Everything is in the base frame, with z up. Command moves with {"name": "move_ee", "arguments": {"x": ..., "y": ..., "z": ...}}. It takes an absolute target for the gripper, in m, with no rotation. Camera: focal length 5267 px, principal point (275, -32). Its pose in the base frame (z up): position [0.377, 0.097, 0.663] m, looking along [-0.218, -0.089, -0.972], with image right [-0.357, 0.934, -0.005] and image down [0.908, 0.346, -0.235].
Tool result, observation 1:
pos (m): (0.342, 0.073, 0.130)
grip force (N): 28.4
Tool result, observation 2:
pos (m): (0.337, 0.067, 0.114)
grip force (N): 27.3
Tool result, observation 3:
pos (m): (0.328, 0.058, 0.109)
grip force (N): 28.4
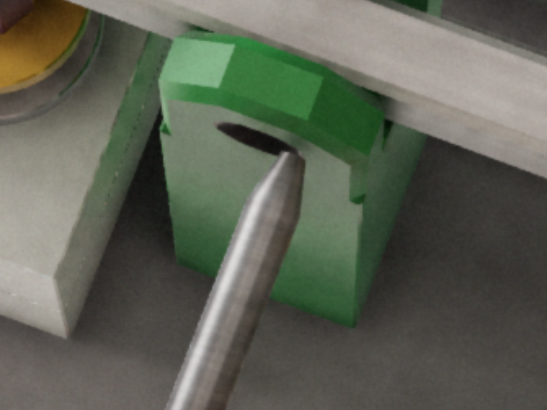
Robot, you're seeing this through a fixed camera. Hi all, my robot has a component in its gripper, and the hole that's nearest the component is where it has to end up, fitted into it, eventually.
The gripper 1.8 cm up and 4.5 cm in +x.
{"name": "move_ee", "arguments": {"x": 0.373, "y": 0.058, "z": 0.127}}
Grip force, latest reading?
28.4 N
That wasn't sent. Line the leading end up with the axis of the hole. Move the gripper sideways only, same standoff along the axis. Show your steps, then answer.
Now at (0.328, 0.058, 0.109)
Move by (0.000, -0.004, -0.005)
x: 0.328 + 0.000 = 0.328
y: 0.058 - 0.004 = 0.054
z: 0.109 - 0.005 = 0.104
Answer: {"name": "move_ee", "arguments": {"x": 0.328, "y": 0.054, "z": 0.104}}
